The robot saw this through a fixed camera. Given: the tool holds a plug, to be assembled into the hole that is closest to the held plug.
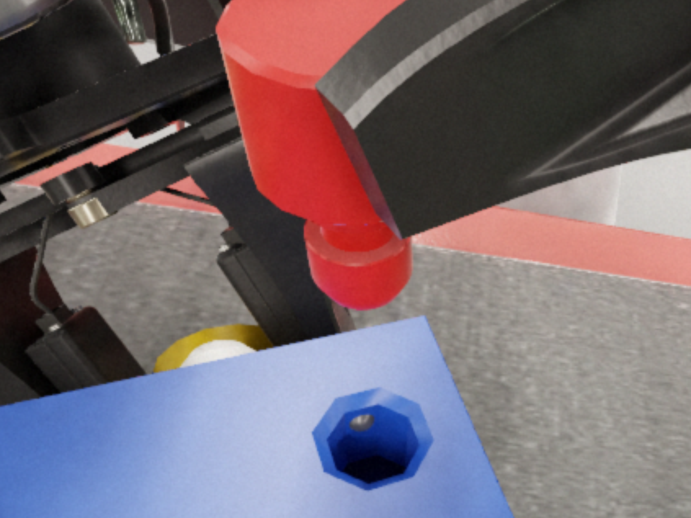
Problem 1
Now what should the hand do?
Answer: Tilt the plug's top 4° right and 3° towards the camera, pivoting on its lower end. Move the plug 1.6 mm right and 9.4 mm towards the camera. Then slide it straight in.
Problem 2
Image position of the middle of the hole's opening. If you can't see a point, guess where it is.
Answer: (373, 436)
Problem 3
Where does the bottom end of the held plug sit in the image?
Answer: (364, 283)
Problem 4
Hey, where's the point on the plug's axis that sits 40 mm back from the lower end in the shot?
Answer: (339, 53)
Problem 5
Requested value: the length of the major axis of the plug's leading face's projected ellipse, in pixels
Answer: 84 px
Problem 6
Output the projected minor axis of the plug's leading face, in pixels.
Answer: 58 px
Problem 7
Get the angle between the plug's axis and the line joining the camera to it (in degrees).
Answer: 44°
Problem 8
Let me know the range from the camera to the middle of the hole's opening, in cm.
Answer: 14.6 cm
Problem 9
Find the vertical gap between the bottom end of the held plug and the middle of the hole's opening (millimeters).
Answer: 35.6 mm
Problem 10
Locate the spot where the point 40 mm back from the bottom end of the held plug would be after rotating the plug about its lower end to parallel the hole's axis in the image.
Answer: (362, 65)
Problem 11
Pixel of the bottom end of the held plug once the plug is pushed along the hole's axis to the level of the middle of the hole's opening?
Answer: (365, 396)
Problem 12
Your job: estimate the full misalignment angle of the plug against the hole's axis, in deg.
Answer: 5°
